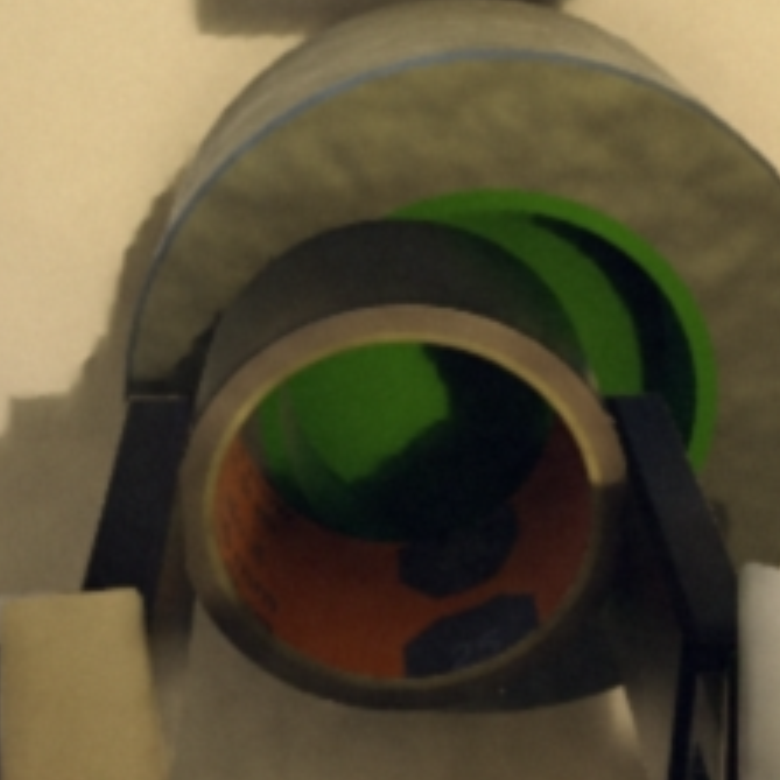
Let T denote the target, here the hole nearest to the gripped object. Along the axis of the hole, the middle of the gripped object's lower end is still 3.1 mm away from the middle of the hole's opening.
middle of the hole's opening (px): (488, 408)
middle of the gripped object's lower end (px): (395, 400)
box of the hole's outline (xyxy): [281, 211, 696, 589]
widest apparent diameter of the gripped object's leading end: 385 px
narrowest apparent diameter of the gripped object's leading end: 350 px
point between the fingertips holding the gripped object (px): (396, 461)
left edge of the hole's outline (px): (283, 443)
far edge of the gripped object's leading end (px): (427, 567)
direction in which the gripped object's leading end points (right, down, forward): [0.00, -0.26, 0.96]
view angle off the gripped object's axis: 27 degrees
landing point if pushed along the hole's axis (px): (394, 389)
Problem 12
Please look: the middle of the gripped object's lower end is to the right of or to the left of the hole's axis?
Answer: left
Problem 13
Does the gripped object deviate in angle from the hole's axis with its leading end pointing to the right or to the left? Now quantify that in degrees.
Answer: right, 1 degree
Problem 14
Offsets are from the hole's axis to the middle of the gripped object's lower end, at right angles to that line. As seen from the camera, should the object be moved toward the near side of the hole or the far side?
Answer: far
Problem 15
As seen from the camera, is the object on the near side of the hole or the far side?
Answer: near
